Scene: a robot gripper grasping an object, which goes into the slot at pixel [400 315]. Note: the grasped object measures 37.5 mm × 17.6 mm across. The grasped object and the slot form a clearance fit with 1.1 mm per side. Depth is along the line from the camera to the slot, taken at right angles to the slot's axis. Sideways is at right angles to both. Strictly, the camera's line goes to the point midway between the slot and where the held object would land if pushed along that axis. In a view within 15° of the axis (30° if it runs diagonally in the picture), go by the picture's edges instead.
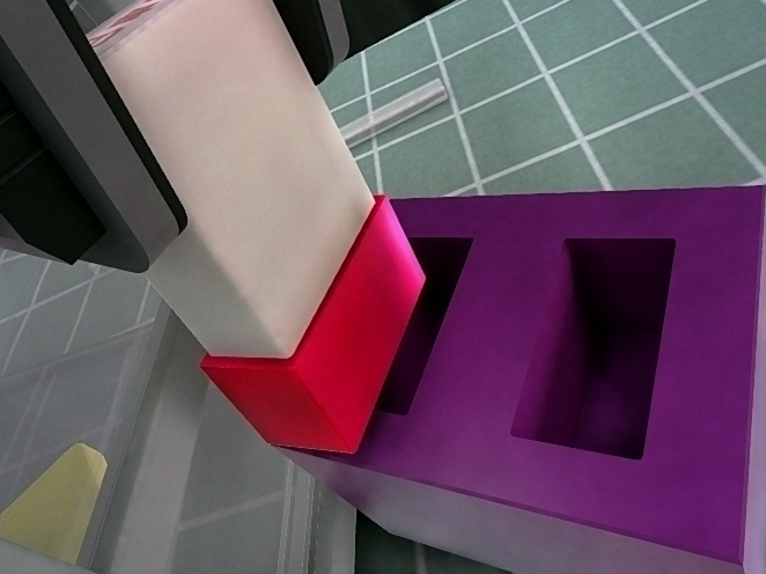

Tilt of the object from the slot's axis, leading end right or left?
left
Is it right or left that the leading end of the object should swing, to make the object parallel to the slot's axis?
right
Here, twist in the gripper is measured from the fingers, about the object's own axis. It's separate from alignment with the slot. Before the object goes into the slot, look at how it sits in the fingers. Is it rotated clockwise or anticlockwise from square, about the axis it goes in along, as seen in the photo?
It's rotated anticlockwise from square.
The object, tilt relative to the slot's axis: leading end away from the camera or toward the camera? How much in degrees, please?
toward, 4°
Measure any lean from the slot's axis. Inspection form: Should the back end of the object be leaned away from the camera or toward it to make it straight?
The back end should be leaned 4° toward the camera.
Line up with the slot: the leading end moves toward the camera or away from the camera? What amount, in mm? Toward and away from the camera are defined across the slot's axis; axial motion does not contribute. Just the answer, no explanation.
away, 7.6 mm
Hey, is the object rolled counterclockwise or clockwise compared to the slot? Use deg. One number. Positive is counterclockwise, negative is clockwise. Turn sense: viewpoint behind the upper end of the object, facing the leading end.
7
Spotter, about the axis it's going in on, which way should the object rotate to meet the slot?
Clockwise
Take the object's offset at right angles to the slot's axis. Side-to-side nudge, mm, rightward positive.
11.4 mm
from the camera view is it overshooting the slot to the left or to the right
to the left
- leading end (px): (353, 355)
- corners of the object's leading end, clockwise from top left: (350, 281), (427, 278), (356, 455), (266, 445)
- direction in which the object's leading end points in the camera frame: [0.35, 0.74, 0.58]
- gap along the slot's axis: 7.9 mm
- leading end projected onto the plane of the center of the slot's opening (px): (373, 376)
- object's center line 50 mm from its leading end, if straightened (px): (162, 150)
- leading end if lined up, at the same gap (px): (382, 292)
